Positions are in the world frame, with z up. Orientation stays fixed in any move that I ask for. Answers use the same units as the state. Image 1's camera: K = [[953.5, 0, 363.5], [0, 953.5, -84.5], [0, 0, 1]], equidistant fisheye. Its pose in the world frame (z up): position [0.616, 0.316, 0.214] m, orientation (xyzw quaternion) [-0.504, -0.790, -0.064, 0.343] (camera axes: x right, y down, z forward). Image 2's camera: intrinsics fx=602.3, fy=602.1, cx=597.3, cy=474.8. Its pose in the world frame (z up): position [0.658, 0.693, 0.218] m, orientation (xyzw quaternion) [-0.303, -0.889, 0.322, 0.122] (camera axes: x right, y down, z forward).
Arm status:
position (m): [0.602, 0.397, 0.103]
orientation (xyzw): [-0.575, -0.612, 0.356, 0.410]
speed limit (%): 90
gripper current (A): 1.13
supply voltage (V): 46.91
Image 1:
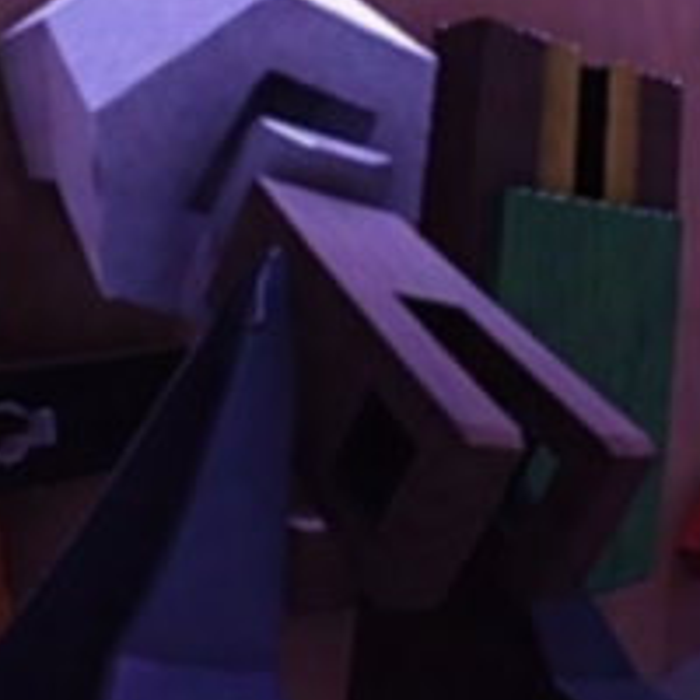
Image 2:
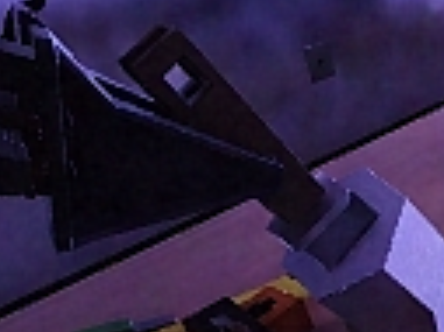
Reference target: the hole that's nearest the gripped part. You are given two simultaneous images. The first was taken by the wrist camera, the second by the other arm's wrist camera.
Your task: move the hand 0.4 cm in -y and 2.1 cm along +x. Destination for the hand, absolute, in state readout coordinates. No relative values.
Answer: [0.623, 0.393, 0.103]
